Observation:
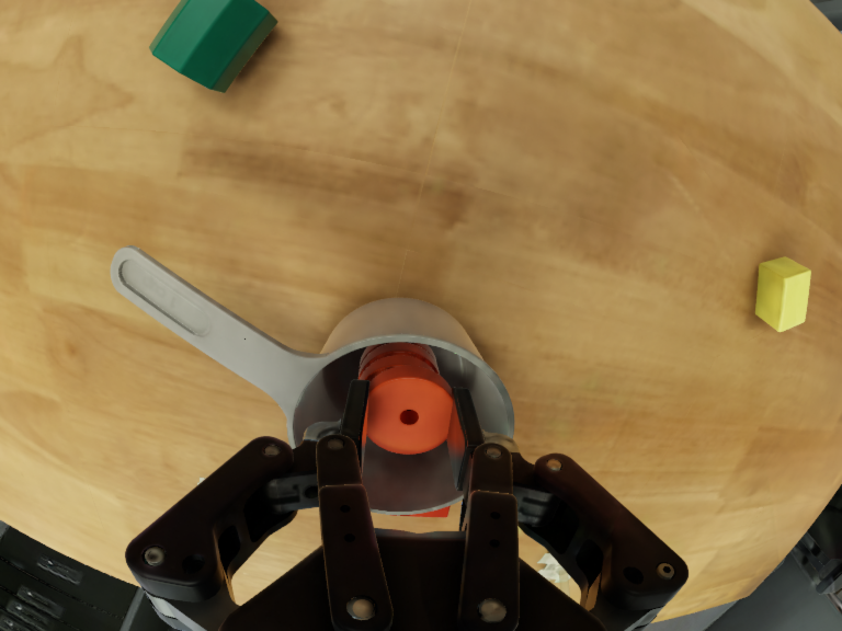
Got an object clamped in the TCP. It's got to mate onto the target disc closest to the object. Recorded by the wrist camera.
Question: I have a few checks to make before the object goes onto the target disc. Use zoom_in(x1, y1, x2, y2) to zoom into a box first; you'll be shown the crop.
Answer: zoom_in(300, 310, 480, 490)
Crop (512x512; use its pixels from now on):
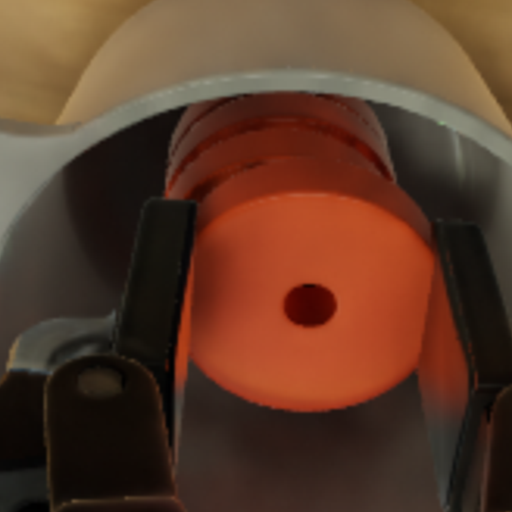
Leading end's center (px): (307, 268)
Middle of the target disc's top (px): (282, 267)
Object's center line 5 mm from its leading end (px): (308, 289)
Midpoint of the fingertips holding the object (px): (309, 265)
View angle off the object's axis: 34°
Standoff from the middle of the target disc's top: 7.5 mm
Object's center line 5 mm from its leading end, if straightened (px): (309, 288)
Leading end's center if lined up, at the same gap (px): (283, 295)
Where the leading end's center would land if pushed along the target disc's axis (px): (306, 240)
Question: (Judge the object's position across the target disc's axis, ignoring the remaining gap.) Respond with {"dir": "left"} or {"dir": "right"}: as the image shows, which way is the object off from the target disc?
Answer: {"dir": "right"}
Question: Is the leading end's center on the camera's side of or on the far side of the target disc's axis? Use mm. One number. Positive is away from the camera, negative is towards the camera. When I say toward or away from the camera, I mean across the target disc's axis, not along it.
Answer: -4.6
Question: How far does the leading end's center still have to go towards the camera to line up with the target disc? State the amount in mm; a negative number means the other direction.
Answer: -4.6
